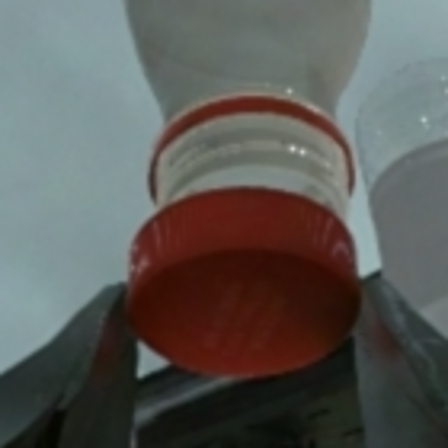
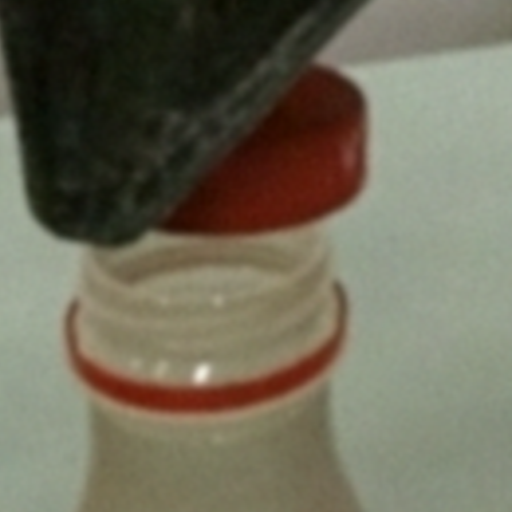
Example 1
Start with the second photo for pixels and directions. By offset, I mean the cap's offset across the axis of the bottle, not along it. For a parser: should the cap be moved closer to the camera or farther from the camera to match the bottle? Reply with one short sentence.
It should be moved closer to the camera.
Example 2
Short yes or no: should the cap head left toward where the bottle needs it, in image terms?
Yes
